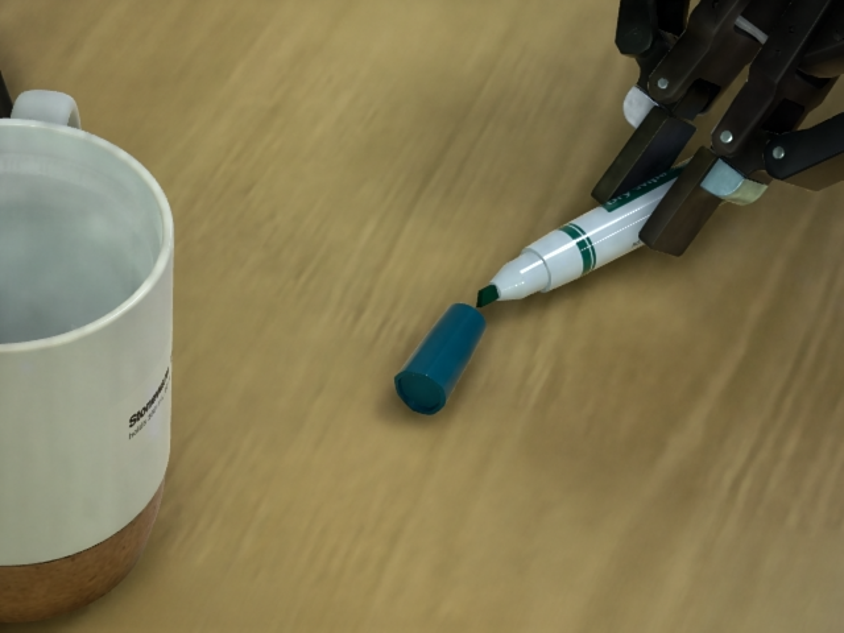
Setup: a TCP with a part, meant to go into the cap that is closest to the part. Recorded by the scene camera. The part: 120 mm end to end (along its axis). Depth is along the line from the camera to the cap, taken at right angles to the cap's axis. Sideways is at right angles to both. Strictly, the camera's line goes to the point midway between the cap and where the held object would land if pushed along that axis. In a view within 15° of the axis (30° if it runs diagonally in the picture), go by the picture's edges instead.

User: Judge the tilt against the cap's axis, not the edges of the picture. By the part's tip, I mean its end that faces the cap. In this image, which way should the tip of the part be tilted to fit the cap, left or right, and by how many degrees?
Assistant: Right, 25 degrees
